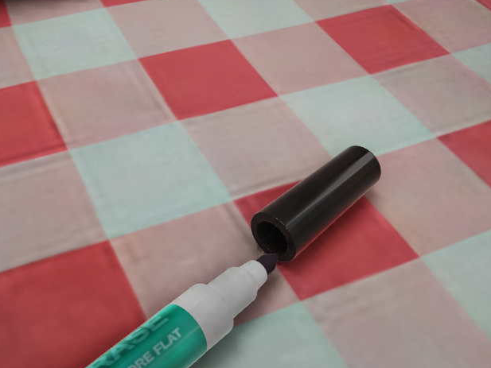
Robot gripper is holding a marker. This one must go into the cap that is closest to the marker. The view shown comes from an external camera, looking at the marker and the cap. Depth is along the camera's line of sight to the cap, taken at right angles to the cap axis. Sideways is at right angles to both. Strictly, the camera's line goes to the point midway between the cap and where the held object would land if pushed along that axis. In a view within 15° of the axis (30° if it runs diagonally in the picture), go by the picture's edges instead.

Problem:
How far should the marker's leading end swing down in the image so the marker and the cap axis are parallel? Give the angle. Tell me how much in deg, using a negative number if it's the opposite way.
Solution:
-1

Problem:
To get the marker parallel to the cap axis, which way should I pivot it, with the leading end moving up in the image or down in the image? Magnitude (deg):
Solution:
up, 1°

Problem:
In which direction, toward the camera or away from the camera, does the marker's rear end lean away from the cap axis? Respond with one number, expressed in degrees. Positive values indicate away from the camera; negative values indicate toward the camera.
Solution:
-4
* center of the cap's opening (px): [271, 238]
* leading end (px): [276, 255]
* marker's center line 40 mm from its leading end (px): [174, 338]
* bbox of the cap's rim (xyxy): [257, 221, 287, 254]
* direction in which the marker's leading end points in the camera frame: [0.70, -0.44, 0.56]
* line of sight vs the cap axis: 56°
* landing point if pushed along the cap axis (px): [282, 250]
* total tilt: 4°
